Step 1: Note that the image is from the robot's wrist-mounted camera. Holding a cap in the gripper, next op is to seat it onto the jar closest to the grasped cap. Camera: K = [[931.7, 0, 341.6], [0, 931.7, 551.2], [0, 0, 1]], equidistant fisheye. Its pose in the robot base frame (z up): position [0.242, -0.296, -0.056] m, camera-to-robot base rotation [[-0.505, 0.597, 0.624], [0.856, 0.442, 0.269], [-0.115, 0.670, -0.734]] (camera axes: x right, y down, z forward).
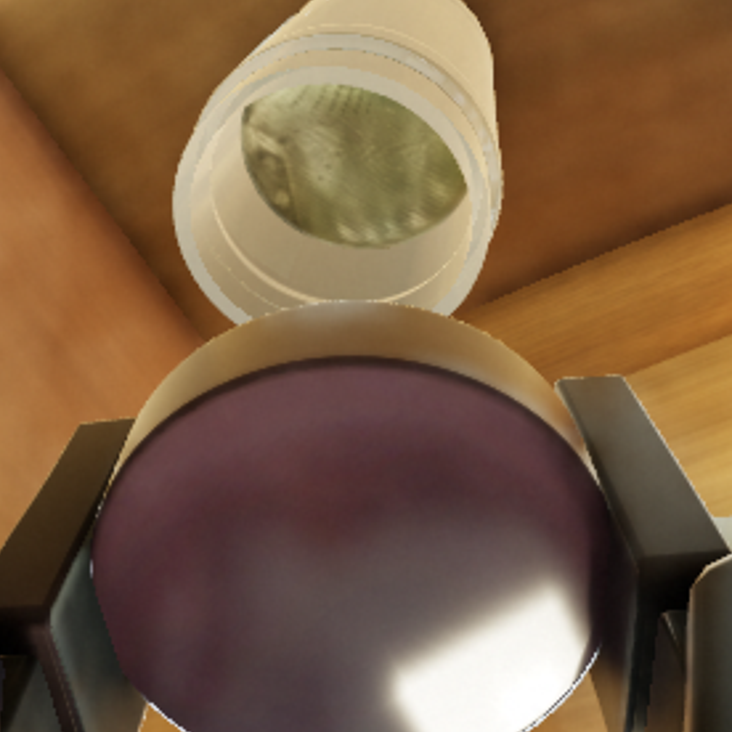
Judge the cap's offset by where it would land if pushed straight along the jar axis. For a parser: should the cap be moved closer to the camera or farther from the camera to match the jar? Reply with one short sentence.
It should be moved closer to the camera.
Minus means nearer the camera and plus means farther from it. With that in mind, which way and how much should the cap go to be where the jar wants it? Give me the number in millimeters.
-11 mm
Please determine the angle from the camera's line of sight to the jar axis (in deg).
23
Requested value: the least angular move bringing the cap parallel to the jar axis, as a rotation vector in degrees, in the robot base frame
[1, 9, 0]
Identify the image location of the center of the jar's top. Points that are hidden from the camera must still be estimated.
[328, 221]
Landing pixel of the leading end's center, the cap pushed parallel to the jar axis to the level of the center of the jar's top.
[387, 320]
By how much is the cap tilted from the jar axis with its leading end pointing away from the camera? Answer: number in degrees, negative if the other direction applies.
8
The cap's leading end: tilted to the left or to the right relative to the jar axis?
Left
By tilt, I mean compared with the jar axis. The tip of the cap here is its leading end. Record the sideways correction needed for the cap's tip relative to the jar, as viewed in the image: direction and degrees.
Right, 4°
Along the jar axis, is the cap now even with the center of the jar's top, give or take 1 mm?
No
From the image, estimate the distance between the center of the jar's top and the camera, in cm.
11.3 cm
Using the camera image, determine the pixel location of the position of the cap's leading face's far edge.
[311, 696]
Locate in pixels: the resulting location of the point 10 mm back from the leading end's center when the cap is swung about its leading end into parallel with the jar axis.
[342, 605]
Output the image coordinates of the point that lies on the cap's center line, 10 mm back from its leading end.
[354, 595]
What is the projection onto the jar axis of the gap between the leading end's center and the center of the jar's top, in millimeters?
40
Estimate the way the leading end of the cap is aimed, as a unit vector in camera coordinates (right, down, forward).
[0.02, -0.58, 0.81]
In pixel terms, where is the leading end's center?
[354, 527]
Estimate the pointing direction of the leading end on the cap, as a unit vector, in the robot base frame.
[0.15, -0.02, -0.99]
